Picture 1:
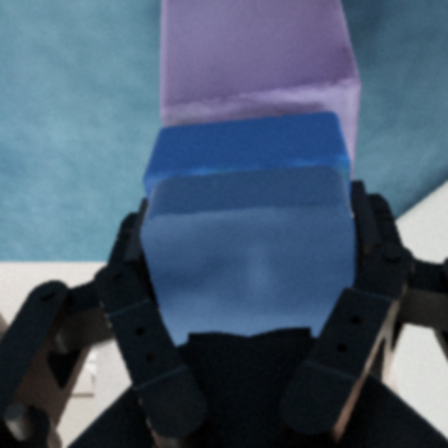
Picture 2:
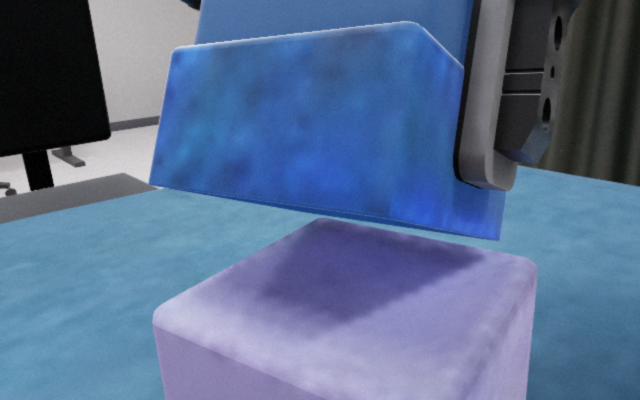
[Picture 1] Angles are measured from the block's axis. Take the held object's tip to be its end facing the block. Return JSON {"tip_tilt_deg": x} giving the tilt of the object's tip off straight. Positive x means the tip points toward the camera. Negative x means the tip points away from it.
{"tip_tilt_deg": -24}
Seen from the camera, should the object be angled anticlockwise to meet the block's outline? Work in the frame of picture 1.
Yes
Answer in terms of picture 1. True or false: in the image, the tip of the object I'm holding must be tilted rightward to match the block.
False
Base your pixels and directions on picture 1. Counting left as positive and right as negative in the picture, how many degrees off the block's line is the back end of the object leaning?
3°
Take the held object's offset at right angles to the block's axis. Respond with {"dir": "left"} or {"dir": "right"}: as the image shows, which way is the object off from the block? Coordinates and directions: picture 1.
{"dir": "left"}
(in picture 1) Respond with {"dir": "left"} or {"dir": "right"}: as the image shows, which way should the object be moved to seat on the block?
{"dir": "right"}
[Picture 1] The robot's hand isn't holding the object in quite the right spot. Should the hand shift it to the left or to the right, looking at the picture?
It should shift it to the right.
